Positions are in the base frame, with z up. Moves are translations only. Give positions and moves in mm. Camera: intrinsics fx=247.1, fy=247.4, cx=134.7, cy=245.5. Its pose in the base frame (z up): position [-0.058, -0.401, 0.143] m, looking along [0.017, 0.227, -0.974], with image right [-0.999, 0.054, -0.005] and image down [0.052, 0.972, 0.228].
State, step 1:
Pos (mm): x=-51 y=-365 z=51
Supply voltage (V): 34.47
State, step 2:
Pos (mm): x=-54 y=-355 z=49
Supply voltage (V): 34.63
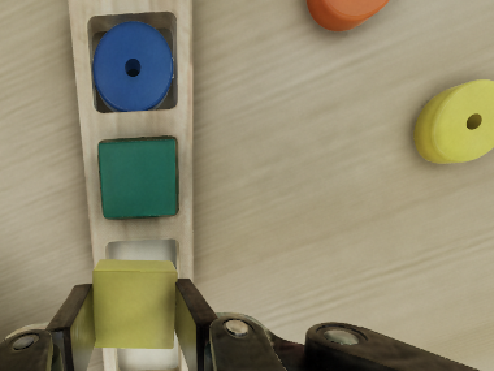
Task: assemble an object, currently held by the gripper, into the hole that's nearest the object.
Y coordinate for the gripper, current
-355 mm
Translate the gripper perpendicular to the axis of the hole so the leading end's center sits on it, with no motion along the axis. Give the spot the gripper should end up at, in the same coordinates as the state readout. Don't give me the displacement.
x=-59 y=-355 z=49
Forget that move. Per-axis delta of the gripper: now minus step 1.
x=-3 y=10 z=-2
